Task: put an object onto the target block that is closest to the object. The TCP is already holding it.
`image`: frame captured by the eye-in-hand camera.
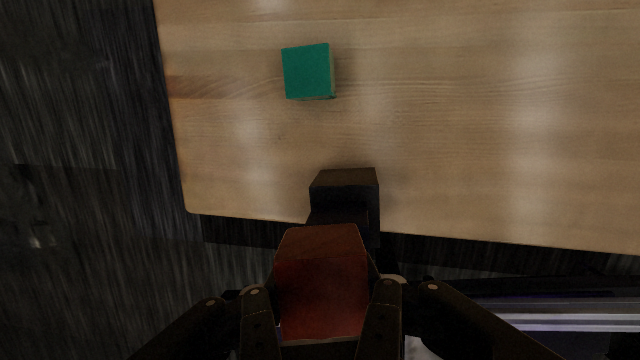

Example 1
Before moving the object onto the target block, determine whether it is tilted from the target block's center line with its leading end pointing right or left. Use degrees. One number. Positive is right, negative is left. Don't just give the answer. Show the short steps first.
Leading end at (324, 257)
30 mm back along its center line: (324, 280)
If it were straight, that would be at (317, 286)
The difference has a component of 5.6 px right
At about 1.63 px/mm, that's 5.6 / 1.63 = 3.4 mm
Its tail end leans asin(3.4 / 30) = 7° that way, so its leading end points left
=> -7
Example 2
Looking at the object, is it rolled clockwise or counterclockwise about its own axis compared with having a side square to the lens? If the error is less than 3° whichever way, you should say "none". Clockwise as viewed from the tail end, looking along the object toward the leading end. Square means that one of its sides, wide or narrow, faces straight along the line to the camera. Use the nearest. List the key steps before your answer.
Across its leading end, its midline runs from (290, 259) to (357, 255)
Square to the camera, that would run from (290, 257) to (357, 257)
So it's rolled about 5° counterclockwise
=> Counterclockwise
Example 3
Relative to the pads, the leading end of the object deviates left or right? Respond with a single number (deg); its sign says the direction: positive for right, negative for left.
0
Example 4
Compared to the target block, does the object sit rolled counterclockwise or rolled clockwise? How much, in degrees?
1° counterclockwise
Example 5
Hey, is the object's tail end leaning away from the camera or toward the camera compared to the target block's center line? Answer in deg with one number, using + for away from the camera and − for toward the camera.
-9
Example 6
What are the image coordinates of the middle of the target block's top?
(337, 254)
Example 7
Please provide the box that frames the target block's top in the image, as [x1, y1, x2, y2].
[303, 226, 370, 282]
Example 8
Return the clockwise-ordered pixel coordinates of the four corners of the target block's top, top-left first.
(303, 226), (368, 226), (370, 282), (309, 280)
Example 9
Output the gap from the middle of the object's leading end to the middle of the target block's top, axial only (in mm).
9.1
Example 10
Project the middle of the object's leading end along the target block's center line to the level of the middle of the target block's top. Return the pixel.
(325, 250)
